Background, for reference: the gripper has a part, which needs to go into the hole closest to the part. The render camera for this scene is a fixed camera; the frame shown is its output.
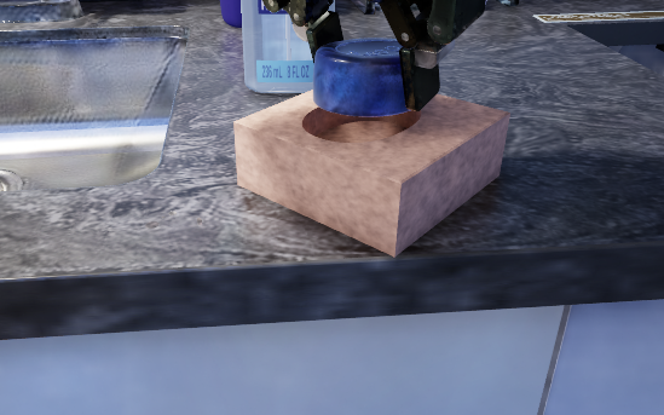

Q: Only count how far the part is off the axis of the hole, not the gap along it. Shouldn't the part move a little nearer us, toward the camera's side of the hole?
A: No
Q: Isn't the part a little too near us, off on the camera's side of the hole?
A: Yes
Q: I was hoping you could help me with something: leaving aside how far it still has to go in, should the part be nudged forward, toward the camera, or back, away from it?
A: back
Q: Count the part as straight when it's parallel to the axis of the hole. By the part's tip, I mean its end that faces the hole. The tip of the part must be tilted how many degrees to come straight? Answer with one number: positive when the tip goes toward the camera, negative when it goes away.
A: -5.6°
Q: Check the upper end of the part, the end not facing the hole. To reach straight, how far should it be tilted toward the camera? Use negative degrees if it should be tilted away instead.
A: 5.6°
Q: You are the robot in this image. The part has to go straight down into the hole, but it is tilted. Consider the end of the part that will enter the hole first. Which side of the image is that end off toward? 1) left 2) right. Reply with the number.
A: 1
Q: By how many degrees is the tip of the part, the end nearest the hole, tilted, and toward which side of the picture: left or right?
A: 2.6° to the left
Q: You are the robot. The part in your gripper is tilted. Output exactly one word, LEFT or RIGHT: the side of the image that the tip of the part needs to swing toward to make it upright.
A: RIGHT
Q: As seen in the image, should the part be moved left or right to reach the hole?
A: Left
